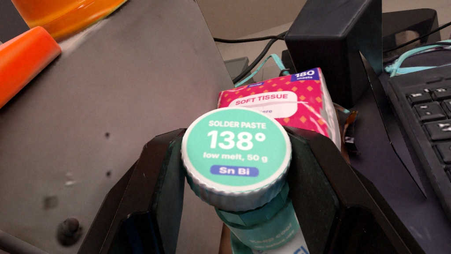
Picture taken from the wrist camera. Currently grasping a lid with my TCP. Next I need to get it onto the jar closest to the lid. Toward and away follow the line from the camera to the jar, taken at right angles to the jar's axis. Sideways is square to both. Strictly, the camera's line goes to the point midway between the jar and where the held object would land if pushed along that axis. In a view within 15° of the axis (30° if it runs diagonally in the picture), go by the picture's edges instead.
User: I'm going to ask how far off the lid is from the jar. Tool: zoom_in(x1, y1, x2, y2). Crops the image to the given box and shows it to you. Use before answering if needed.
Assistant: zoom_in(160, 90, 310, 240)
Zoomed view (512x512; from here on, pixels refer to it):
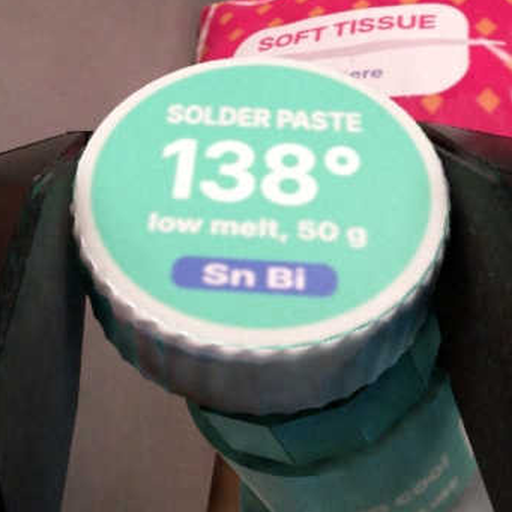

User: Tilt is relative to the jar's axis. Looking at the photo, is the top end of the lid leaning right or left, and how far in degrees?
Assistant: Right, 18°

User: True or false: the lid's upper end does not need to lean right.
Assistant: true

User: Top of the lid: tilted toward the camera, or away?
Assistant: Toward

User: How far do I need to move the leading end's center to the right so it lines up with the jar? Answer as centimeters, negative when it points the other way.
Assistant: 0.04

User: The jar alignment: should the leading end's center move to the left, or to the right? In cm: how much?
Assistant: 0.04 cm right

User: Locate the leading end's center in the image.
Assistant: [257, 251]

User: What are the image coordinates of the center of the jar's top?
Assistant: [287, 294]

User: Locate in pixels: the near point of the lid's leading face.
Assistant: [331, 405]

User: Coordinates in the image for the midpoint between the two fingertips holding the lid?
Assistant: [249, 143]

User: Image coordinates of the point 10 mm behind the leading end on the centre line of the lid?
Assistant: [259, 193]

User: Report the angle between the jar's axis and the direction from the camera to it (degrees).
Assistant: 41

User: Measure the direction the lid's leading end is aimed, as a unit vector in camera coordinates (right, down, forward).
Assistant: [0.01, 0.69, 0.73]

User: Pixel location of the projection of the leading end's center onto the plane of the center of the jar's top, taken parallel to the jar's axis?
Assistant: [283, 296]
